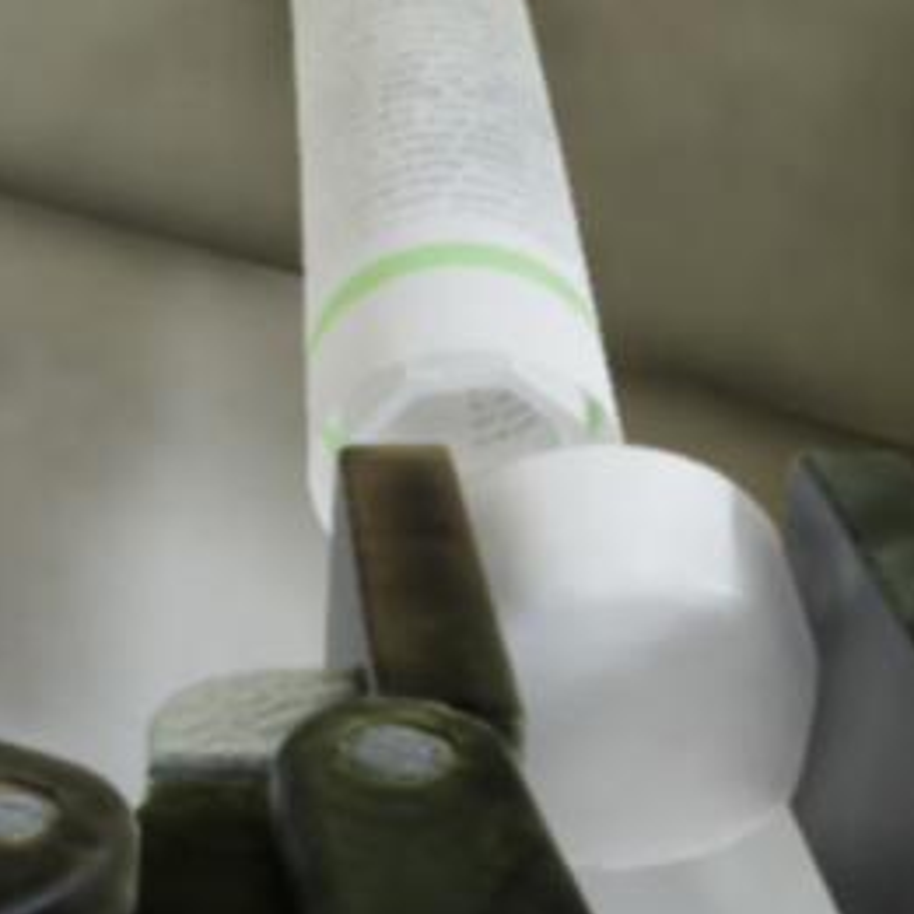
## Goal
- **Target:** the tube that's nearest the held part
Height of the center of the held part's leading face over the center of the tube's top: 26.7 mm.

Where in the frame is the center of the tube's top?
[467, 476]
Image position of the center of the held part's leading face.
[596, 595]
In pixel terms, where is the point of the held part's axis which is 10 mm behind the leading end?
[617, 691]
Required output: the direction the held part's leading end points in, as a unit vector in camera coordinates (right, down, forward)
[0.05, -0.49, 0.87]
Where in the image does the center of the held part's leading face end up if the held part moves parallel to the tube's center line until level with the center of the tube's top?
[552, 374]
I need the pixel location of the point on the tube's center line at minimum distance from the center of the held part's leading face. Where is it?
[499, 704]
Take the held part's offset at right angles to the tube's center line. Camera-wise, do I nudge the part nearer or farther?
farther
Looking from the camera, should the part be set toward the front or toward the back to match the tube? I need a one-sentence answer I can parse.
It should be set toward the back.
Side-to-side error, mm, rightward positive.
7.4 mm
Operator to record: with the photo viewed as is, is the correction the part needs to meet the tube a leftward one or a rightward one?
Leftward
